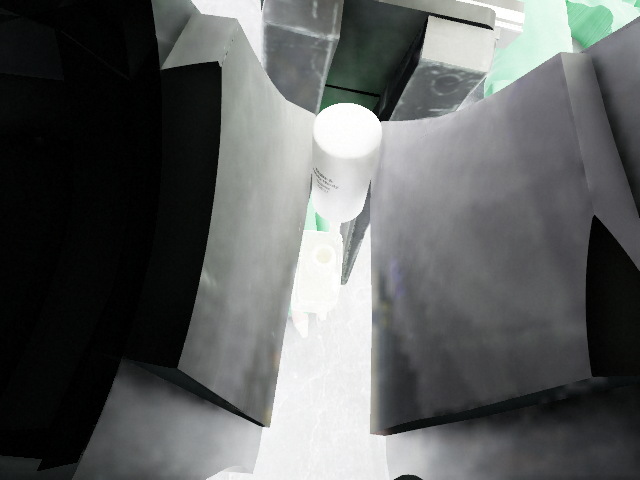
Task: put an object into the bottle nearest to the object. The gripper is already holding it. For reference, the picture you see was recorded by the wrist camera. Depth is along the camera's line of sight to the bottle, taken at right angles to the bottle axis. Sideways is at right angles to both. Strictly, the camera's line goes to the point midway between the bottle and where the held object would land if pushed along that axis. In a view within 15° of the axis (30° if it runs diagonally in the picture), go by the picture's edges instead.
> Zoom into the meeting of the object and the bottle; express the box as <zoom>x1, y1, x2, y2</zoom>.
<zoom>290, 190, 390, 290</zoom>
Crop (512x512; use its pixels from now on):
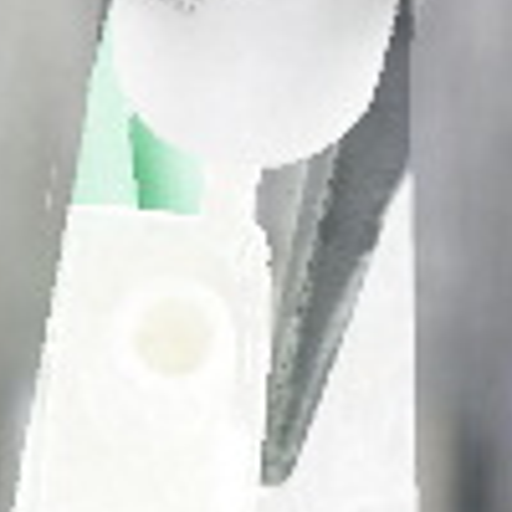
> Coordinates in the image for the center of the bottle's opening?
(173, 335)
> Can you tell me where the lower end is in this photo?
(222, 239)
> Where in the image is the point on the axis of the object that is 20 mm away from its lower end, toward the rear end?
(239, 106)
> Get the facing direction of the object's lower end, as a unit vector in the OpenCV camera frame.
[-0.02, 0.40, 0.92]
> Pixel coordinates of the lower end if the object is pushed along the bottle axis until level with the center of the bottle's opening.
(173, 339)
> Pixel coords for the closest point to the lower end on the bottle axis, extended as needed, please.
(221, 235)
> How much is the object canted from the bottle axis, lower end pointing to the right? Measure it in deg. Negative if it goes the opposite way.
7
